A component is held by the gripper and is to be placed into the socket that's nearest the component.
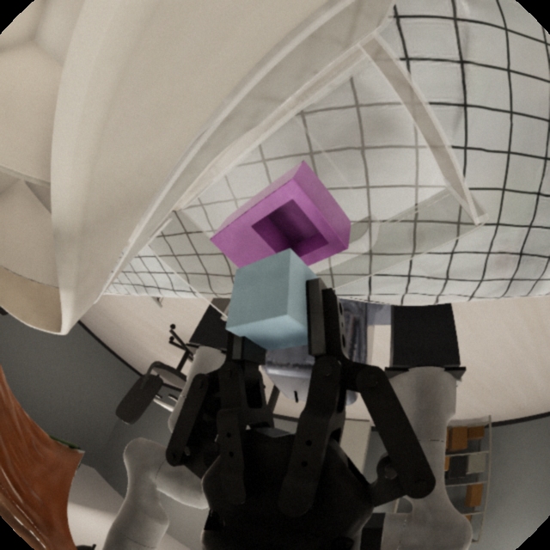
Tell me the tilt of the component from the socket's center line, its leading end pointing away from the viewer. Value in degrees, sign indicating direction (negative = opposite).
-6
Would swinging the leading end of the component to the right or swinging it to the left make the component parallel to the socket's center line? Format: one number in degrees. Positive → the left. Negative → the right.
-15
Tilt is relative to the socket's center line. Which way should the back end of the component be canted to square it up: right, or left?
It should be canted left.
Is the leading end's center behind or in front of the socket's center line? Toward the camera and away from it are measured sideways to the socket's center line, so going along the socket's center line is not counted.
behind
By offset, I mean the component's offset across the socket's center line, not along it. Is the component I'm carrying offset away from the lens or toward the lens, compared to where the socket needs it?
It's offset away from the lens.
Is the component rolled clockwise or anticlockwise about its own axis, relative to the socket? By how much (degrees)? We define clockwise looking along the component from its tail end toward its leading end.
clockwise, 9 degrees
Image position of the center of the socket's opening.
(289, 234)
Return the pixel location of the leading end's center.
(280, 276)
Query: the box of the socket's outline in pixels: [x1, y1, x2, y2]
[250, 198, 329, 263]
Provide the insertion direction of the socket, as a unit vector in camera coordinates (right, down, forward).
[0.29, -0.69, 0.67]
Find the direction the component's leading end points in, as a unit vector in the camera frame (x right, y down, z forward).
[0.07, -0.82, 0.57]
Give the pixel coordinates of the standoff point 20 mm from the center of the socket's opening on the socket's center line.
(280, 254)
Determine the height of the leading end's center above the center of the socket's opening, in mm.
32.8 mm
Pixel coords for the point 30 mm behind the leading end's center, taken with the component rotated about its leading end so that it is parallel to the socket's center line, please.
(263, 319)
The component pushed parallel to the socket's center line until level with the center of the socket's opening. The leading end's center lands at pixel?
(294, 240)
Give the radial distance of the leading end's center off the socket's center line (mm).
5.7 mm
